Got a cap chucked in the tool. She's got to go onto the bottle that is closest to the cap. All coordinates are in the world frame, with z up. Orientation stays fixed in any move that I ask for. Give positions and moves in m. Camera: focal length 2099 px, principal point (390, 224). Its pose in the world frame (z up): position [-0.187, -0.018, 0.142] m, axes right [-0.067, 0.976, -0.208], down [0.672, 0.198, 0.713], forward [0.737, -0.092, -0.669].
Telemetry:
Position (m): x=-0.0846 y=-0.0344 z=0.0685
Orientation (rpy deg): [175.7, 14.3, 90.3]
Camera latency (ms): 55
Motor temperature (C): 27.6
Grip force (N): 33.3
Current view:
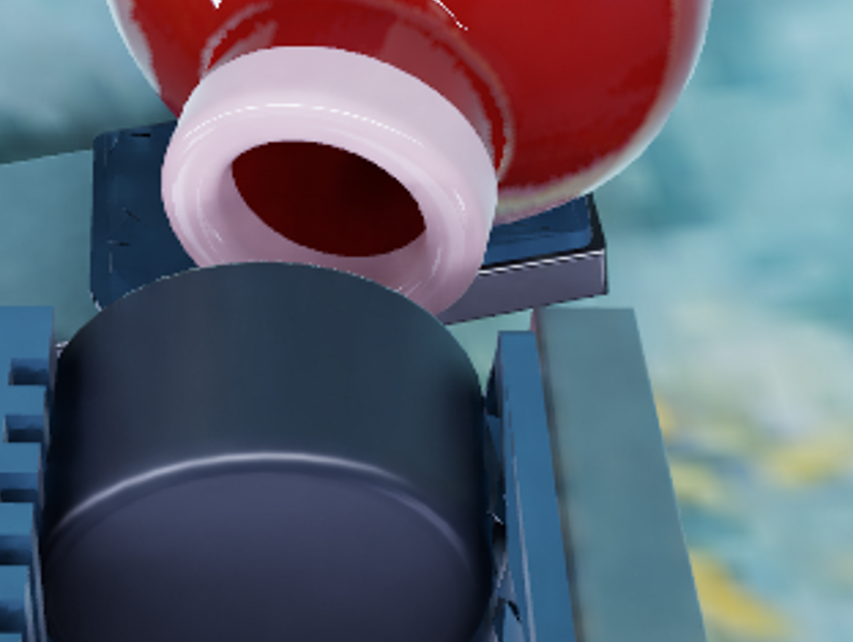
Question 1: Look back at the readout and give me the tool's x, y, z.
x=-0.0846 y=-0.0344 z=0.0685
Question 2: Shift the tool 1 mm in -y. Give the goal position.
x=-0.0846 y=-0.0354 z=0.0685
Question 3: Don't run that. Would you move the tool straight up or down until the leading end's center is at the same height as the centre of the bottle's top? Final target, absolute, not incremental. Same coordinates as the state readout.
x=-0.0846 y=-0.0344 z=0.0515
